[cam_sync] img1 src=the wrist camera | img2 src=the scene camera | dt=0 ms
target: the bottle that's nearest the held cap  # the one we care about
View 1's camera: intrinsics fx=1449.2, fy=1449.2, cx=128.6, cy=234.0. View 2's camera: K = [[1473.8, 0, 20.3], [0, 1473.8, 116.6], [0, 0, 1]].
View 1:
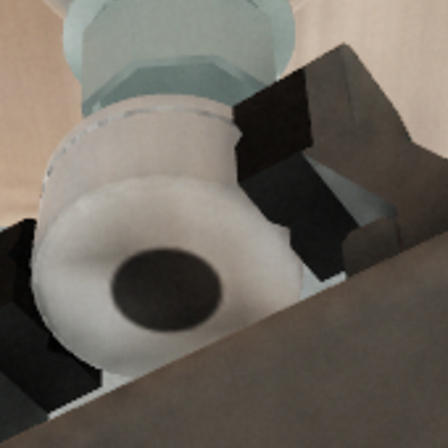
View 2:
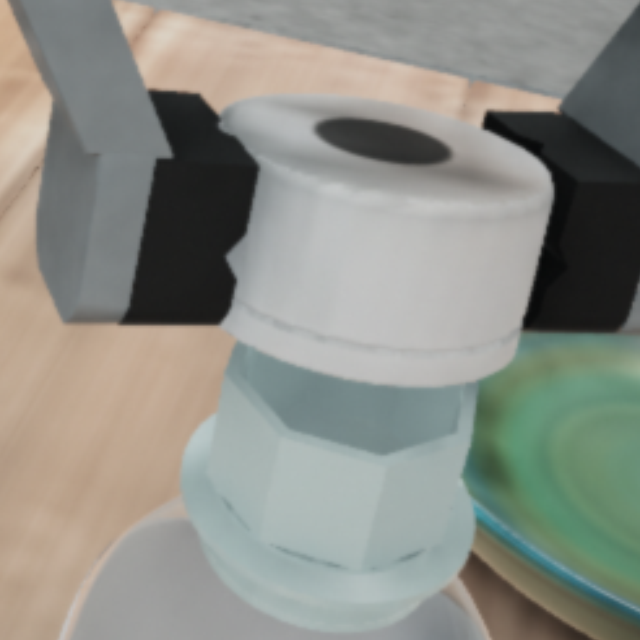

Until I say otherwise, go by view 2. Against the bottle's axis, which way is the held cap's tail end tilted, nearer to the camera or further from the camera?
further

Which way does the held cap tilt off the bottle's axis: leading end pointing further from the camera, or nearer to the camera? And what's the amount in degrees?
nearer, 12°

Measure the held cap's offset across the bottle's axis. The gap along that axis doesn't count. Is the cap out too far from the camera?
No

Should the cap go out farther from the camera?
Yes

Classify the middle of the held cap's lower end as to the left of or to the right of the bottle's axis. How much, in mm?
left, 1.9 mm

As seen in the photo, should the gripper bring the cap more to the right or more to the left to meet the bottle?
It should bring it more to the right.
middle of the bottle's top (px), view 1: [181, 127]
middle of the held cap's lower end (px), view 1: [169, 198]
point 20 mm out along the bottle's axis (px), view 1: [185, 250]
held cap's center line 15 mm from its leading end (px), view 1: [166, 277]
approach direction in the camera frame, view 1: [0.00, -0.77, 0.63]
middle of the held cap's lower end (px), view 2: [347, 309]
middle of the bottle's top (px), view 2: [353, 376]
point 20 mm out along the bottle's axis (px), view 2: [391, 210]
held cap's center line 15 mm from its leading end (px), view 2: [377, 164]
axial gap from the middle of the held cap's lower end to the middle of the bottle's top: 9.6 mm
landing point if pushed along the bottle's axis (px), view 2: [330, 386]
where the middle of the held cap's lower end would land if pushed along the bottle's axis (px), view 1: [168, 142]
